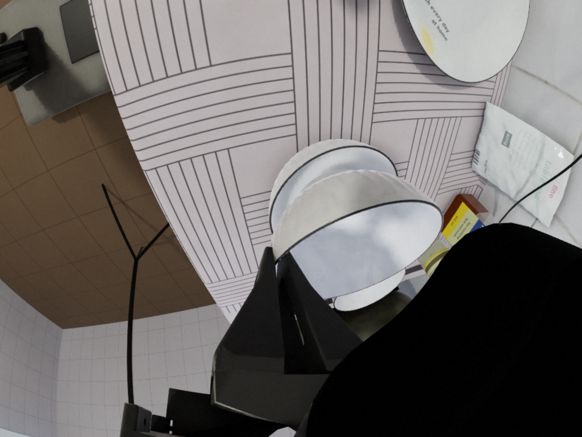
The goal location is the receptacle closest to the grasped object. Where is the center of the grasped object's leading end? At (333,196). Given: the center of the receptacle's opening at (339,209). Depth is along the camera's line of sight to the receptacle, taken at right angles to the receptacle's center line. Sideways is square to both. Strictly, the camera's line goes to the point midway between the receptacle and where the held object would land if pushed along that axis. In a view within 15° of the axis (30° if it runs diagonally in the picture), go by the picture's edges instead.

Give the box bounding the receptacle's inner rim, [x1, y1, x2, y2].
[271, 147, 396, 254]
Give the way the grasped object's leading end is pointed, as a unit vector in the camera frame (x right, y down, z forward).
[-0.22, -0.78, 0.58]
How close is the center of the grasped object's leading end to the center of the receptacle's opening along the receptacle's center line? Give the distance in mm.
7.7 mm
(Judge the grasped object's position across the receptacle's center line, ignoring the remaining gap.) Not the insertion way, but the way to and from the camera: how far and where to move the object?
24.2 mm farther from the camera
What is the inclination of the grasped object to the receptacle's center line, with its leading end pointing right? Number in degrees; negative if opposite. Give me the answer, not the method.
7
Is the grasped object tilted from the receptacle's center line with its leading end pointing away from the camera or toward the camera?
toward
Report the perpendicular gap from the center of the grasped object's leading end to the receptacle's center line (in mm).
24.2
